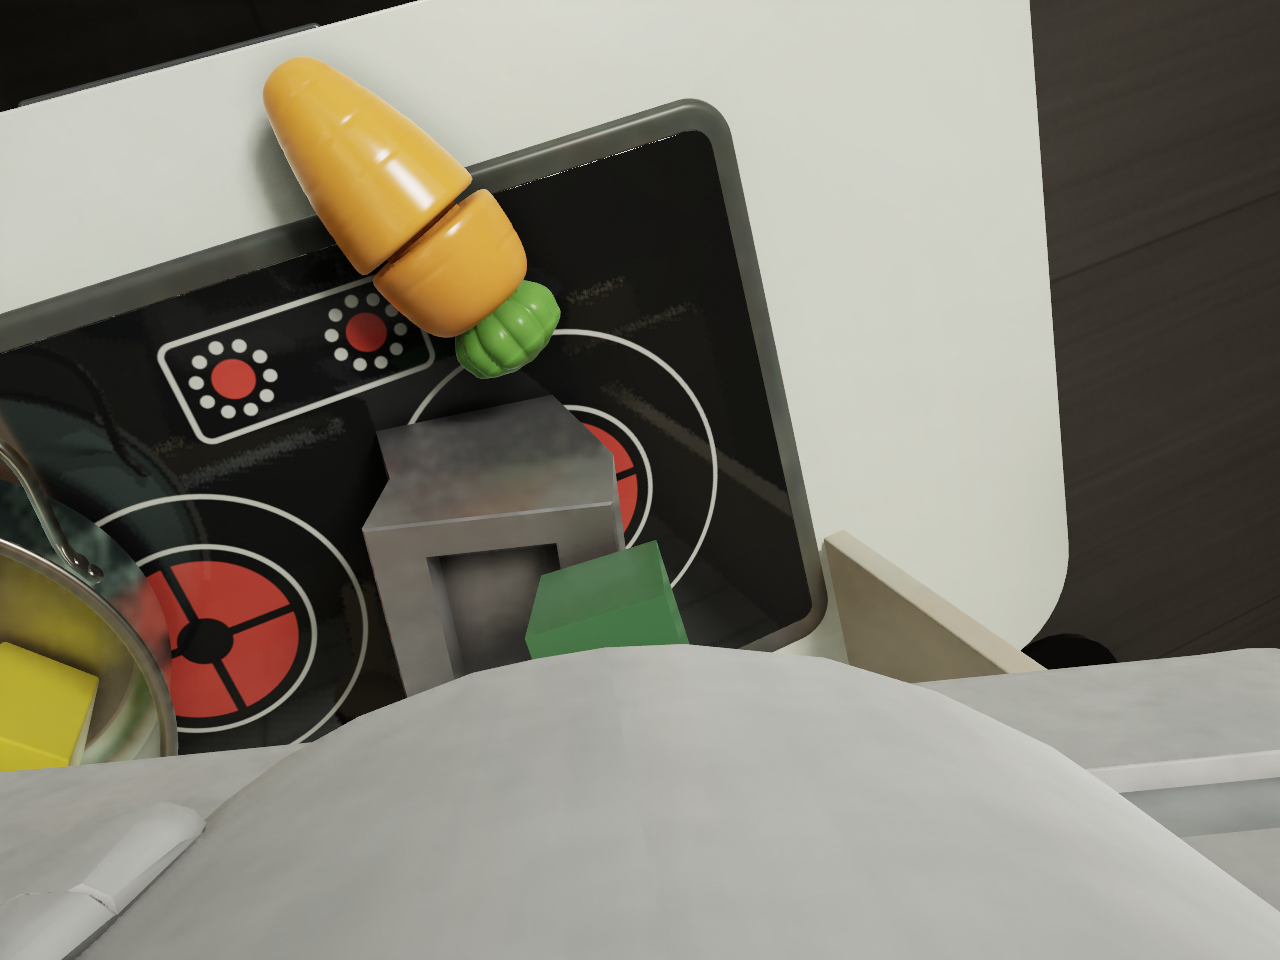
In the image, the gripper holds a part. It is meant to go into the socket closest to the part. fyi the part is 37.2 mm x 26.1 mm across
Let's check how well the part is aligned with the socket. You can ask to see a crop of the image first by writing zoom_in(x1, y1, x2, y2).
zoom_in(370, 300, 1030, 960)
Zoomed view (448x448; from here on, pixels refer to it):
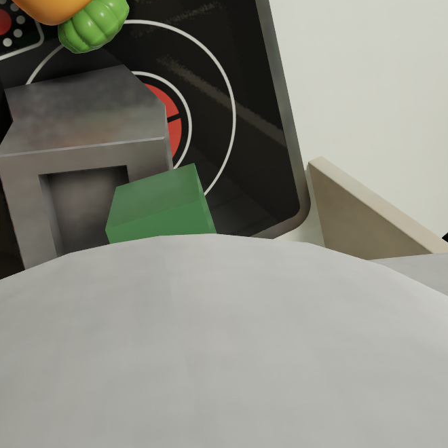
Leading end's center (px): [172, 227]
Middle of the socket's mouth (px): [92, 221]
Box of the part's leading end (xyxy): [116, 162, 227, 289]
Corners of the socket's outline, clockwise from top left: [37, 174], [126, 164], [143, 265], [61, 273]
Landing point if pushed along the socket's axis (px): [172, 210]
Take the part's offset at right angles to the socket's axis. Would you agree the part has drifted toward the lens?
Yes
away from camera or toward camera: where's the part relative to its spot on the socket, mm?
toward camera, 7.1 mm
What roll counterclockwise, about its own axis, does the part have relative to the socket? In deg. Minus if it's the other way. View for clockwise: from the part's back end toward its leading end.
11
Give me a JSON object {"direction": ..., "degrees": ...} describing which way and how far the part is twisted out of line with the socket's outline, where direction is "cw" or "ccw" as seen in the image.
{"direction": "ccw", "degrees": 11}
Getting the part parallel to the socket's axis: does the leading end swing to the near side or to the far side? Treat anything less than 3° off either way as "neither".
Near side
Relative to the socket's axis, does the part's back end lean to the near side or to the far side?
Near side
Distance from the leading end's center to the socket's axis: 27.6 mm
